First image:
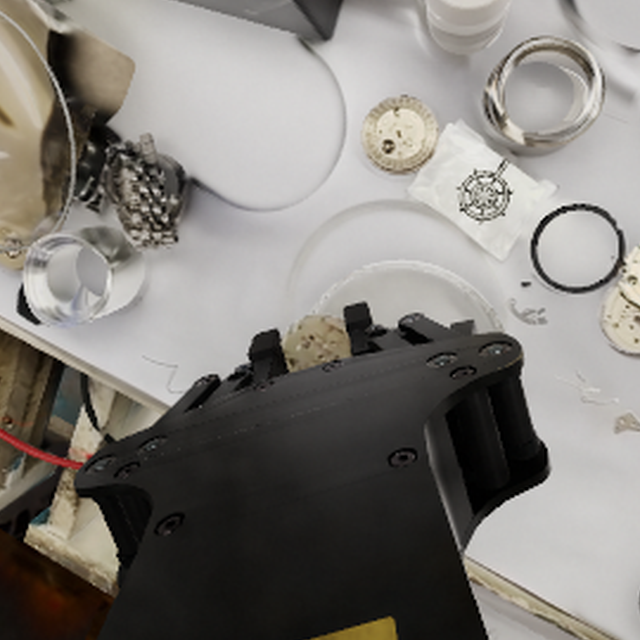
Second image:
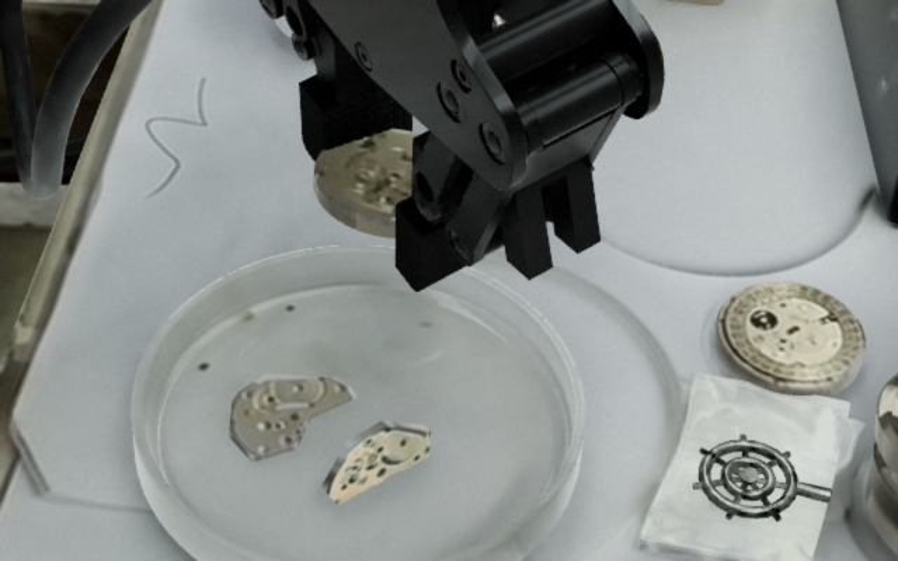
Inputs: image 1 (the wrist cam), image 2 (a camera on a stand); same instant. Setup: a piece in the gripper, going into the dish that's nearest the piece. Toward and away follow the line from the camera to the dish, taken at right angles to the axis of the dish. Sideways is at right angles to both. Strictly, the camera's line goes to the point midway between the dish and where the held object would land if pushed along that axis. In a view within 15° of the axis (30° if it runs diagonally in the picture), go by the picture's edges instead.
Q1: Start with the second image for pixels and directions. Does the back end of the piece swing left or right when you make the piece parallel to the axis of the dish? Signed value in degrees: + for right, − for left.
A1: -5
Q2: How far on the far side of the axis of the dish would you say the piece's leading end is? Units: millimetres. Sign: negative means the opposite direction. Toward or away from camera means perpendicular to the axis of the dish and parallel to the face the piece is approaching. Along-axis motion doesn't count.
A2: 25
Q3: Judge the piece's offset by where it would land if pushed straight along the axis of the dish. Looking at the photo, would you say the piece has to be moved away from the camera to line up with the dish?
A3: No
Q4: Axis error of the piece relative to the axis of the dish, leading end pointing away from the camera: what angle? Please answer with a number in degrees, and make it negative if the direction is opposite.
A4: -3
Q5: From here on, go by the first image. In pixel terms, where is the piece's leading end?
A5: (321, 355)
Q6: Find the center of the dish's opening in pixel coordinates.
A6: (400, 371)
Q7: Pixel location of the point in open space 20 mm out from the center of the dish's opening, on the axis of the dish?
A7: (394, 390)
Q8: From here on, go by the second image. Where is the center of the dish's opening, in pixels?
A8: (360, 396)
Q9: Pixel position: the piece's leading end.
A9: (391, 188)
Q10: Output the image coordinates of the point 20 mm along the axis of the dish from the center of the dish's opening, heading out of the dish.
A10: (362, 311)
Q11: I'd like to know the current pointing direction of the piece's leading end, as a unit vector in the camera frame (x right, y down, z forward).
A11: [-0.13, 0.75, 0.65]
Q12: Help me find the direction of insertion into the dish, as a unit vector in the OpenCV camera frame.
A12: [-0.05, 0.72, 0.69]
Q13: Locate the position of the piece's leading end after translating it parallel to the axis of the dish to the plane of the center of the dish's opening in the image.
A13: (387, 294)
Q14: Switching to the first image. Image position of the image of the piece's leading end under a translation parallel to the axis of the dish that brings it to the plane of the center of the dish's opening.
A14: (336, 336)
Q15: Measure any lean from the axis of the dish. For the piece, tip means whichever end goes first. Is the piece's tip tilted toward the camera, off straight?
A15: No.
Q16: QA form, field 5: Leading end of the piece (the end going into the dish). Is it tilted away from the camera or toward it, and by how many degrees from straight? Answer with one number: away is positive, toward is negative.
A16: 4°
